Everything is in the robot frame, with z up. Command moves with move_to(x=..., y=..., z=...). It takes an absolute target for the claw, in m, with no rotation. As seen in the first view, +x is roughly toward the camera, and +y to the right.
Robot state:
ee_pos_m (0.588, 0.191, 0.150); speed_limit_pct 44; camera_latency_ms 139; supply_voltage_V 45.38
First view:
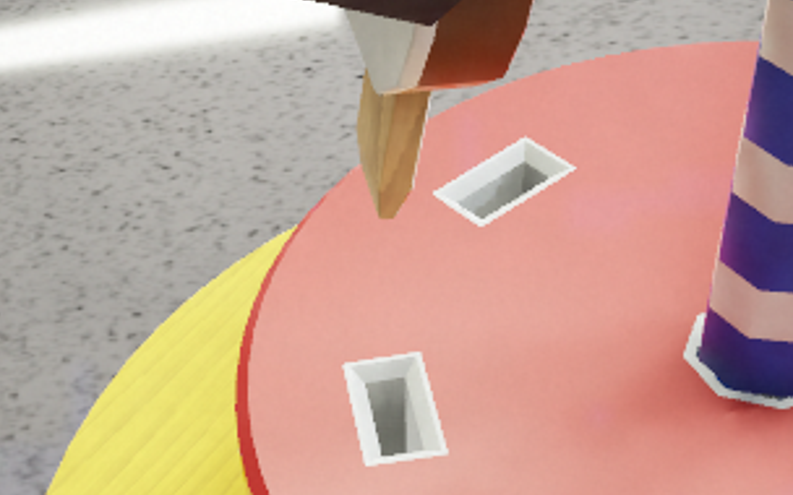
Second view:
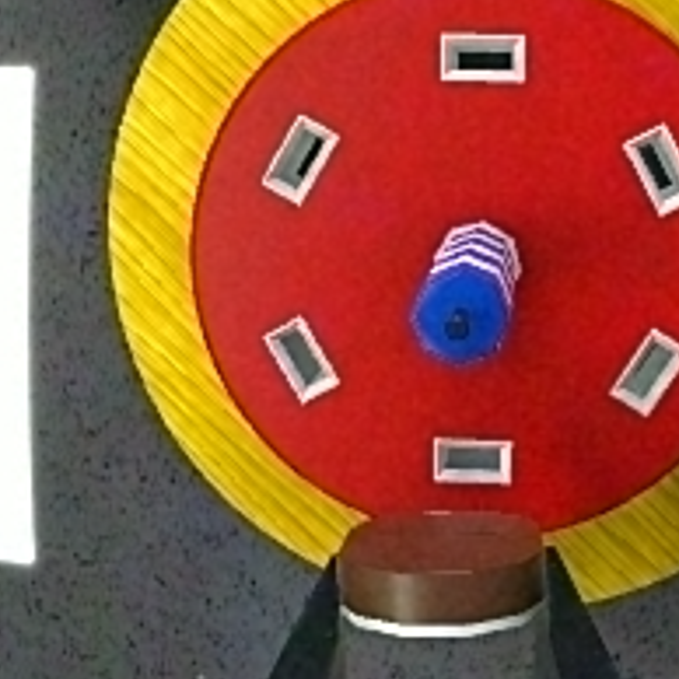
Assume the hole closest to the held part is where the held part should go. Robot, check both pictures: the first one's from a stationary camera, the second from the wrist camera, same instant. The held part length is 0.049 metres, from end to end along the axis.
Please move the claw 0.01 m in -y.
move_to(x=0.588, y=0.181, z=0.150)

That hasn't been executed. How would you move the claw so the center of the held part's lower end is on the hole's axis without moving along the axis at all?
move_to(x=0.590, y=0.192, z=0.150)
